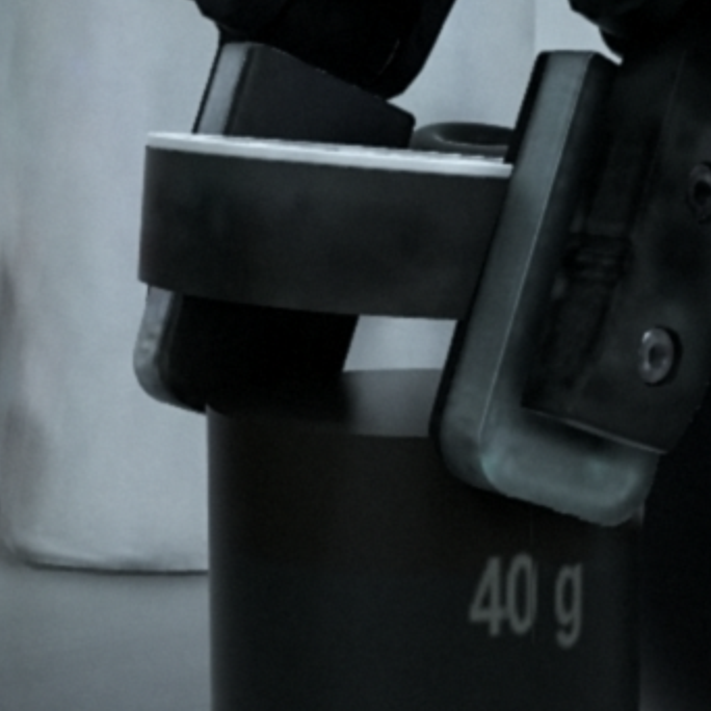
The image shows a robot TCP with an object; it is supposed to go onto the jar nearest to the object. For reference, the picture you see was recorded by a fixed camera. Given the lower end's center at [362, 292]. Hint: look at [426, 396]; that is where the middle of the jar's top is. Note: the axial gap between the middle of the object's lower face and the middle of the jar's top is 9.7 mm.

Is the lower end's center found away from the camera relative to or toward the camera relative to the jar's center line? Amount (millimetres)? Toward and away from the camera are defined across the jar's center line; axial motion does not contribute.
Toward, 0.4 mm

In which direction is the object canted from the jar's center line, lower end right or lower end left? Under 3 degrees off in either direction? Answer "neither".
Left

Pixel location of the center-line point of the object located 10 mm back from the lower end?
[370, 183]

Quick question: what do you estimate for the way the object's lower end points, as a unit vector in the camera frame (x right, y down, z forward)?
[-0.08, 0.99, 0.11]

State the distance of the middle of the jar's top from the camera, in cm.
17.6 cm

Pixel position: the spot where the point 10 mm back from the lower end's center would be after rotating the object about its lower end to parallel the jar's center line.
[362, 183]

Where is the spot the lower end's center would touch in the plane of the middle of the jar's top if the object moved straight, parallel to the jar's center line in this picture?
[363, 397]
